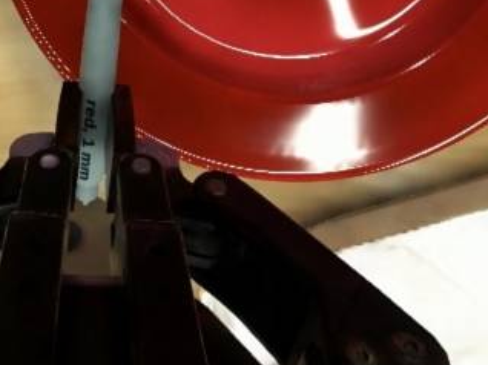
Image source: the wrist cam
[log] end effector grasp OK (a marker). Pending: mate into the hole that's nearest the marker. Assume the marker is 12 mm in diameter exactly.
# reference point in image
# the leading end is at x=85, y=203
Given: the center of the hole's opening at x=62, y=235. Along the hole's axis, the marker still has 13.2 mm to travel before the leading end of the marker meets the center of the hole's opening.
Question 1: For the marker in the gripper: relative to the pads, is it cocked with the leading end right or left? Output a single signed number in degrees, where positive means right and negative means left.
0
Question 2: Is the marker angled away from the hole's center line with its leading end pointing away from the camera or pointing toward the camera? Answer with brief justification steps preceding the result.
Leading end at x=85, y=203
50 mm back along its center line: x=95, y=103
If it were straight, that would be at x=92, y=95
The difference has a component of 7.0 px toward the camera
At about 1.8 px/mm, that's 7.0 / 1.8 = 3.9 mm
Its tail end leans asin(3.9 / 50) = 4° that way, so its leading end points away from the camera
So: away
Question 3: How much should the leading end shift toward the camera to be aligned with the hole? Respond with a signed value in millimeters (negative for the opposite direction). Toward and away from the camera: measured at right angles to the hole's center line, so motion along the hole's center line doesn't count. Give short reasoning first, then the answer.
Leading end at x=85, y=203, hole at x=62, y=235
Gap along the axis ≈ 13.2 mm
Pushed straight in, it lands at x=83, y=228
Its miss has a component of 7.6 px away from the camera
Scale that way ≈ 2.14 px/mm
Offset = 7.6 / 2.14 = 3.6 mm
So: 3.6
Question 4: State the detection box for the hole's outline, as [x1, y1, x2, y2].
[41, 219, 82, 253]
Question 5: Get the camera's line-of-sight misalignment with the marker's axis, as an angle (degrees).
39
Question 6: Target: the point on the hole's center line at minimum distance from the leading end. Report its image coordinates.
x=63, y=210
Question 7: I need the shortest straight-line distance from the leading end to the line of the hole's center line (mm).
8.8
